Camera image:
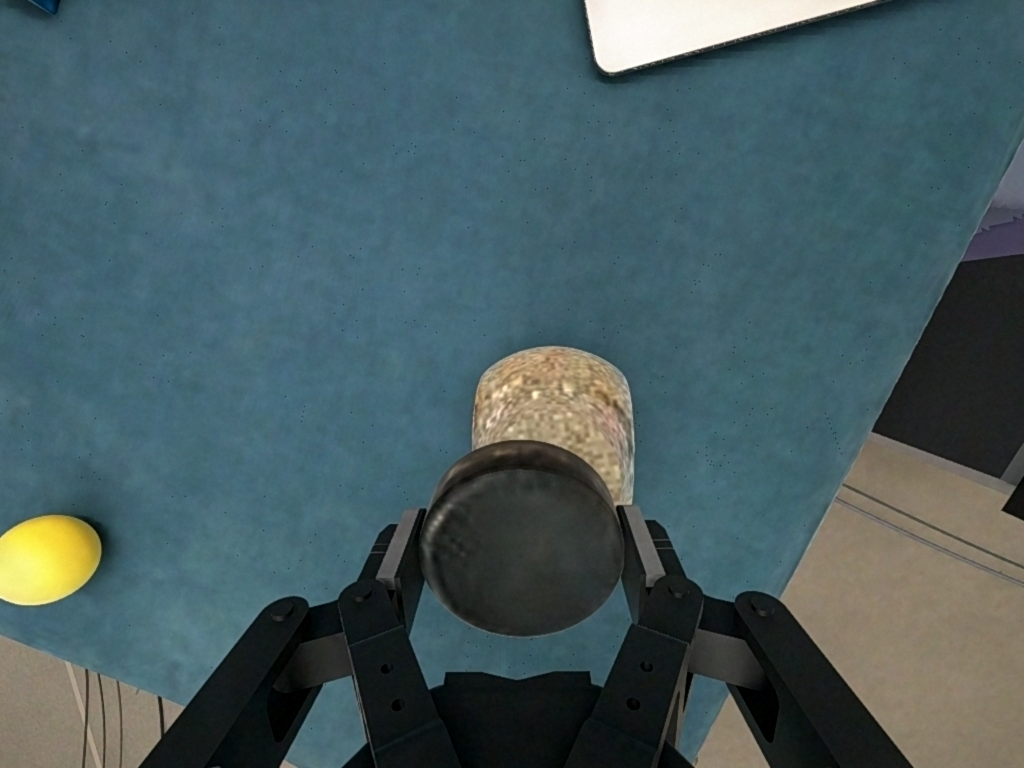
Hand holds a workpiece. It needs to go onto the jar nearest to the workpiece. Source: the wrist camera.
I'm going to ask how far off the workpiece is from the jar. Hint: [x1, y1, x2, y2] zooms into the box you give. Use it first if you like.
[360, 360, 740, 740]
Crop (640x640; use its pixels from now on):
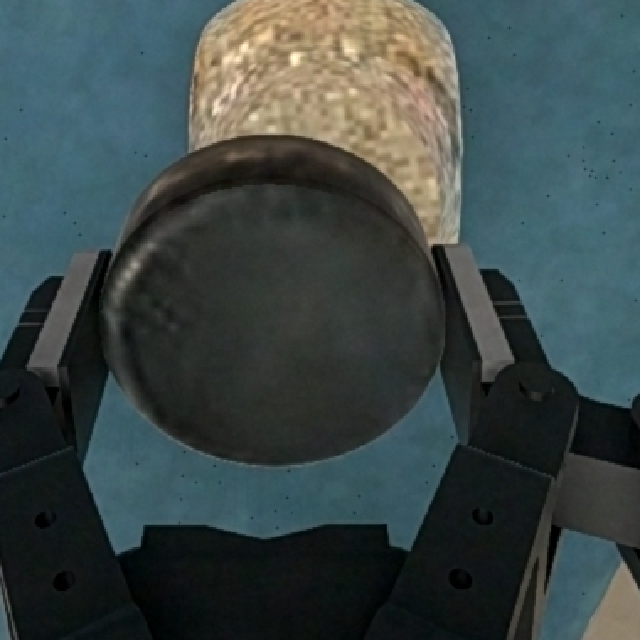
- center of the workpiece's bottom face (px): x=272, y=275
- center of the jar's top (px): x=323, y=206
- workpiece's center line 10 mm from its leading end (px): x=271, y=305
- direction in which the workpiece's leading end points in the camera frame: [0.03, -0.33, 0.94]
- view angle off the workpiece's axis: 35.3°
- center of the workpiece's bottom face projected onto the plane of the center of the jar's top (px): x=278, y=235
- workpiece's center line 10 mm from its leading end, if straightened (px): x=269, y=296
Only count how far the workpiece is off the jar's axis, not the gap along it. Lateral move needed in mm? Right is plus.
10 mm
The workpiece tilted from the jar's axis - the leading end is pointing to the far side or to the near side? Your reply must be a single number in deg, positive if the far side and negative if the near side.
-11.4
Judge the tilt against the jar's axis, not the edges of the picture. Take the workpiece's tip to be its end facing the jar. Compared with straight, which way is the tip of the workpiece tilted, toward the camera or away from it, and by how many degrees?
Toward the camera, 11.4°
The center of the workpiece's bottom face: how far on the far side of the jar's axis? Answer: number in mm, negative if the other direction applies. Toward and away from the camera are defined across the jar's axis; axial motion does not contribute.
8
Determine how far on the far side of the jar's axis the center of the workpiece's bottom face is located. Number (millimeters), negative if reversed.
8
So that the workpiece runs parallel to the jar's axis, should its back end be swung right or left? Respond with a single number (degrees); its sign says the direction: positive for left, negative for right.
3.7
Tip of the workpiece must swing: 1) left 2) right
2
